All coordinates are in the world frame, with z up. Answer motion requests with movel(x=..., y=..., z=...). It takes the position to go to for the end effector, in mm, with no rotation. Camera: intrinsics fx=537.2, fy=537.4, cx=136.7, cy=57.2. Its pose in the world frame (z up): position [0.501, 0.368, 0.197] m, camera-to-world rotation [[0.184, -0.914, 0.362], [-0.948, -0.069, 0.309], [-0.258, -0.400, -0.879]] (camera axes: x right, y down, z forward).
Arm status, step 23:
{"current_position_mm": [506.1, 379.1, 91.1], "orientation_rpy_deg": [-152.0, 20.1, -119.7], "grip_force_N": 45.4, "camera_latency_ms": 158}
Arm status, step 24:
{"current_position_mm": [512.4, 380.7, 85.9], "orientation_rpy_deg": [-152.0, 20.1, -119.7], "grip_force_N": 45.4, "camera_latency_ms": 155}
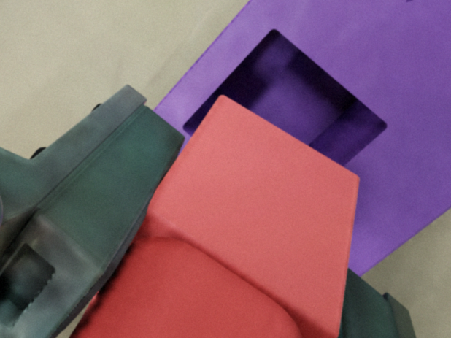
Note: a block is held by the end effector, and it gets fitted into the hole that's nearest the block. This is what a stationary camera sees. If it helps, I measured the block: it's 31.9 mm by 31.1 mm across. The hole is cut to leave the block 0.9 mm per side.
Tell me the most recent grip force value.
45.4 N

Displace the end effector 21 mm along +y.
movel(x=512.4, y=401.7, z=85.9)

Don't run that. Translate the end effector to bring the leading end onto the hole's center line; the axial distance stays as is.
movel(x=519.3, y=376.7, z=91.0)

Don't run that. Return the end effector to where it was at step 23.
movel(x=506.1, y=379.1, z=91.1)
